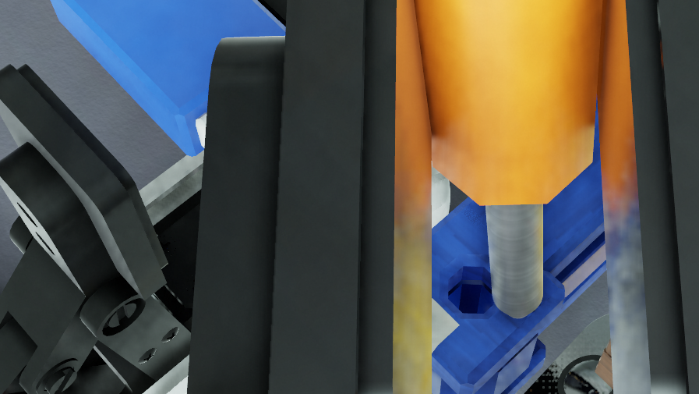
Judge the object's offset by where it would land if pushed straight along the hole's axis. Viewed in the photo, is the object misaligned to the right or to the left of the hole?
Right
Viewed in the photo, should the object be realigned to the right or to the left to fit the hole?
Left
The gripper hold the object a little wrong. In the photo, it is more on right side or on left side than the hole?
Right side
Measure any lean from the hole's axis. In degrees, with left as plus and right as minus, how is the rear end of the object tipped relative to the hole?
+7°
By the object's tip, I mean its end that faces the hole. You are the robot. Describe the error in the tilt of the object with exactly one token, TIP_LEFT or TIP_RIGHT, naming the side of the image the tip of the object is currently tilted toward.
TIP_RIGHT
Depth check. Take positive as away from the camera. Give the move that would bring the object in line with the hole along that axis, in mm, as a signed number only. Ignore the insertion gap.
+5.0
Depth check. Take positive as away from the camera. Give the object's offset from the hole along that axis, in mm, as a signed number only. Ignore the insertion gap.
-5.0
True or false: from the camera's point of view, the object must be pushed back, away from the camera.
True
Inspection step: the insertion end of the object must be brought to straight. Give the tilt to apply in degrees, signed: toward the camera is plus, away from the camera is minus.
-4°
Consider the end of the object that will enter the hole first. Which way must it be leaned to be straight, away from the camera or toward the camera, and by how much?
Away from the camera, 4°
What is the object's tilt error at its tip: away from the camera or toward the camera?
The tip is off by 4° toward the camera.
